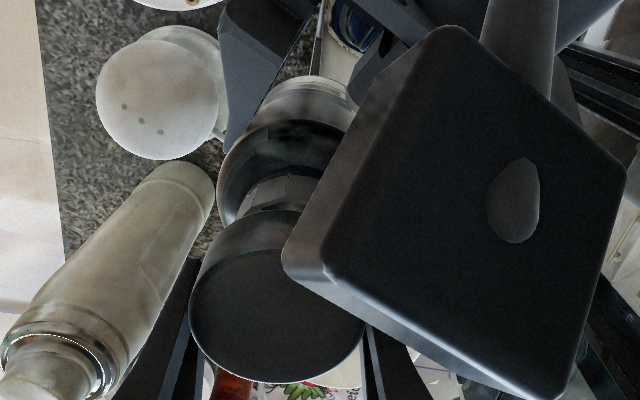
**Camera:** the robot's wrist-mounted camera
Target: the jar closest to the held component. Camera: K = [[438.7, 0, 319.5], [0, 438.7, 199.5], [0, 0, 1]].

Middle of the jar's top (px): [292, 255]
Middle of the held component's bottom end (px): [282, 276]
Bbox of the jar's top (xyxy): [227, 198, 356, 304]
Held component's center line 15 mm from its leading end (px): [279, 310]
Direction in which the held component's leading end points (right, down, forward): [-0.03, -0.46, 0.89]
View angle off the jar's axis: 35.6 degrees
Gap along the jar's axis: 9 mm
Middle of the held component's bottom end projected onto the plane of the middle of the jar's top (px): [285, 259]
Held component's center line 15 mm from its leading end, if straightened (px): [276, 310]

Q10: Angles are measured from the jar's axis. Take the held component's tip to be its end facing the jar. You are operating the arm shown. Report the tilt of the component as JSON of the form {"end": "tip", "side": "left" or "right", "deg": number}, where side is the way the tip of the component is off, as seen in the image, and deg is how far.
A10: {"end": "tip", "side": "left", "deg": 3.3}

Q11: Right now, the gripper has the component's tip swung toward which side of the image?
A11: Left

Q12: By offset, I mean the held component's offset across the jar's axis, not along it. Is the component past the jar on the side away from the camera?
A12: Yes

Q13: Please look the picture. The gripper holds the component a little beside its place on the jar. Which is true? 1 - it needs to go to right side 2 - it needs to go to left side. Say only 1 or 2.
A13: 1

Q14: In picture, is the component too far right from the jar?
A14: No
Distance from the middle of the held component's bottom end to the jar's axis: 3 mm
